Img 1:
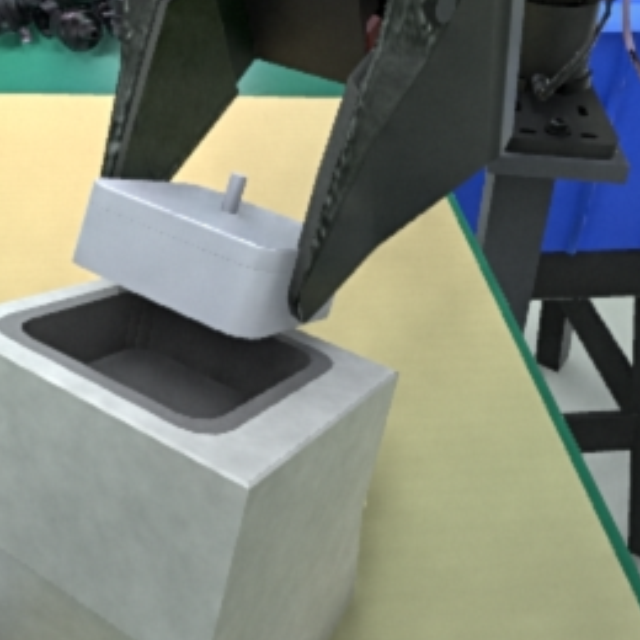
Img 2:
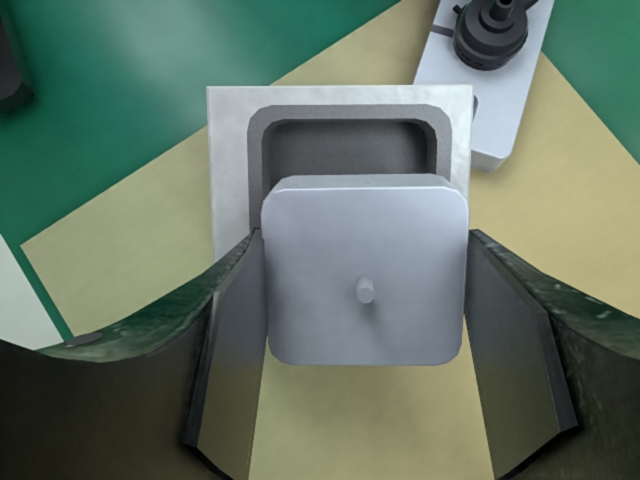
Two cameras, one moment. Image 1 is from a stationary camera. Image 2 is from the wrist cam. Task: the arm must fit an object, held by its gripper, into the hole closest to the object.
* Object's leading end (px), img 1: [206, 288]
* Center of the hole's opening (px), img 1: [173, 342]
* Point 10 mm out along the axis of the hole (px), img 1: [182, 304]
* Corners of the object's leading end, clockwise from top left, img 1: [59, 257], [178, 249], [336, 314], [245, 342]
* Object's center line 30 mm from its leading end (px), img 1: [238, 178]
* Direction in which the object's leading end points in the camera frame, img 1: [-0.28, 0.96, 0.07]
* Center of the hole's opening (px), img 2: [348, 202]
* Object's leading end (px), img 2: [361, 257]
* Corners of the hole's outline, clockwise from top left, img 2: [260, 119], [438, 118], [432, 281], [264, 280]
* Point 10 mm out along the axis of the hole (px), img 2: [348, 205]
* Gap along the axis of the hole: 9.6 mm
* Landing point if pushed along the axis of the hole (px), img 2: [360, 251]
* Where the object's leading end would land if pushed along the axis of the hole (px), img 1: [198, 322]
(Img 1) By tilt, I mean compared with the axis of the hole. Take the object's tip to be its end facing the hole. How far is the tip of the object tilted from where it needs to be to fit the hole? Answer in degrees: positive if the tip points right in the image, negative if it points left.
-3.7°
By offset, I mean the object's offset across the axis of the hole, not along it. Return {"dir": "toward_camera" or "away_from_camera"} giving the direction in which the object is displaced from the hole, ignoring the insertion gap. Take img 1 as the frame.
{"dir": "away_from_camera"}
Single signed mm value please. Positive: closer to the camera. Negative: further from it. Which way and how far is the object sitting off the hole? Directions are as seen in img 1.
-16.0
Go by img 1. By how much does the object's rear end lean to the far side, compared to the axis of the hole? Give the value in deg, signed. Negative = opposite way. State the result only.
4.9
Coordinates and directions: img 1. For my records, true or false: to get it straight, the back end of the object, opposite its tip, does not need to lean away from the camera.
True
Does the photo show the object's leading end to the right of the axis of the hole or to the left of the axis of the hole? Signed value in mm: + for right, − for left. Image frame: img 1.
5.0
